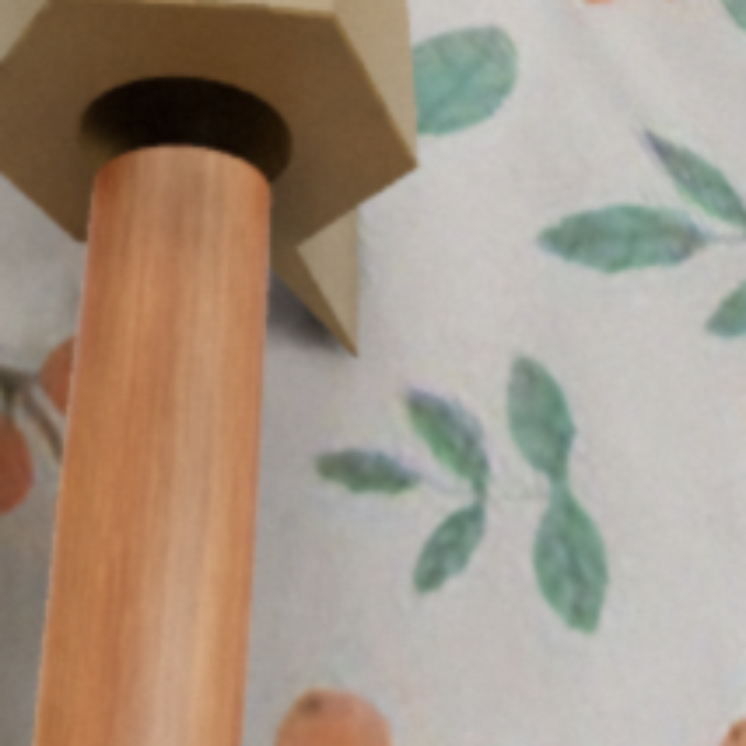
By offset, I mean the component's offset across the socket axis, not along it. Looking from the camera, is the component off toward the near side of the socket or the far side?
Far side
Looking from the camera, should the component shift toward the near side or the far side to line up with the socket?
Near side
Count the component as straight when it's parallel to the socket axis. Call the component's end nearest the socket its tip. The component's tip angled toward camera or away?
toward
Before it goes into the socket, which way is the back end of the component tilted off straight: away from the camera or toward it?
The back end is tilted 6° away from the camera.
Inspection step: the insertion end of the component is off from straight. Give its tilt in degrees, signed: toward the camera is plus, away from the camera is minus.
6°
